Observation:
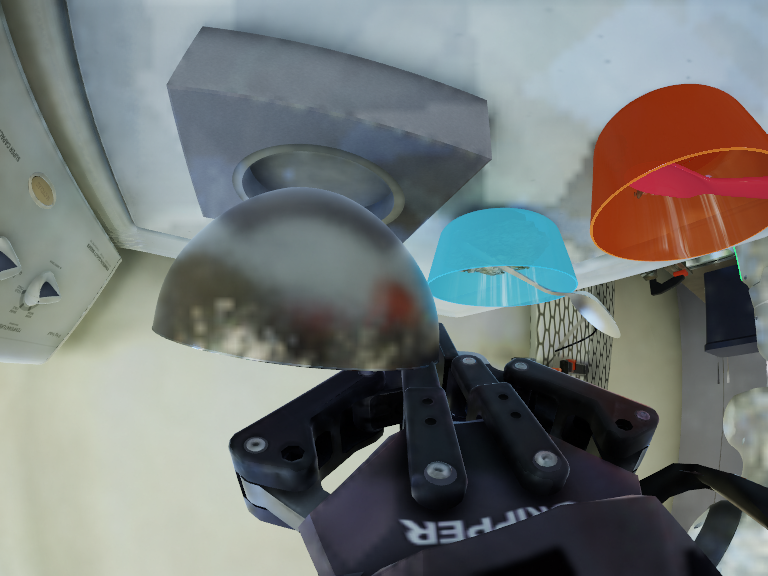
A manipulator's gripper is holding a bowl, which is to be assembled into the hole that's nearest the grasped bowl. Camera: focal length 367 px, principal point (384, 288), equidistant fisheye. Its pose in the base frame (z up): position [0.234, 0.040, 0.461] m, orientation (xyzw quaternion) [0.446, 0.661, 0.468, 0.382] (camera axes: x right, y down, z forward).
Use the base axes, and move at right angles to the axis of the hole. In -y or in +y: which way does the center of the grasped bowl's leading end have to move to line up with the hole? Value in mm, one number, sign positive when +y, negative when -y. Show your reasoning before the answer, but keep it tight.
Move right ≈ 0.4 mm, along [-0.06, 1.00, 0.00]
Move away from the camera ≈ 24.3 mm, along [1.00, 0.06, 0.00]
y: 0.4 × 1.0 + 24.3 × 0.06 = 1.9 mm
Answer: 1.9
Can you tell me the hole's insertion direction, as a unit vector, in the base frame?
[0.00, 0.00, -1.00]
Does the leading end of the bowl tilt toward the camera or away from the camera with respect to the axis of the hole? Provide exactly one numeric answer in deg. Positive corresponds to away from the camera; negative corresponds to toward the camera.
-12
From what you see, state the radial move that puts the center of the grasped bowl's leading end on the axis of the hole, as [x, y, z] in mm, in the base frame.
[24.2, 1.9, 0.0]
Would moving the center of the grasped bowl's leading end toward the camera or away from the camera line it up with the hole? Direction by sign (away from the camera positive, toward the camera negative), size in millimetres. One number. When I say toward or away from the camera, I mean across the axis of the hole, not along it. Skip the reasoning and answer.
24.3
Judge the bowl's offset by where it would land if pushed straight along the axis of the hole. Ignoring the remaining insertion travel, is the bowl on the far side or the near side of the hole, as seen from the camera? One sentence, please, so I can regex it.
It is on the near side.
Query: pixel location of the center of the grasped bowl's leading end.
(315, 199)
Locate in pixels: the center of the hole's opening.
(317, 197)
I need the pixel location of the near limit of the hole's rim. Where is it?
(325, 153)
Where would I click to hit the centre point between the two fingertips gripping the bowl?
(422, 341)
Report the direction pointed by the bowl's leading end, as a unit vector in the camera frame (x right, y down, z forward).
[0.13, -0.99, 0.07]
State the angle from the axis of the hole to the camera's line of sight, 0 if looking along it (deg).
62 degrees
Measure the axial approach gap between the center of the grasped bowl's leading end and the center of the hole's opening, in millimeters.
14.6 mm
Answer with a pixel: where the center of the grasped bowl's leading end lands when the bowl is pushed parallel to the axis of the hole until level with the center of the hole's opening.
(321, 172)
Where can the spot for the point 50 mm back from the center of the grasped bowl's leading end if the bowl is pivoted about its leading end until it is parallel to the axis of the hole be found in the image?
(297, 310)
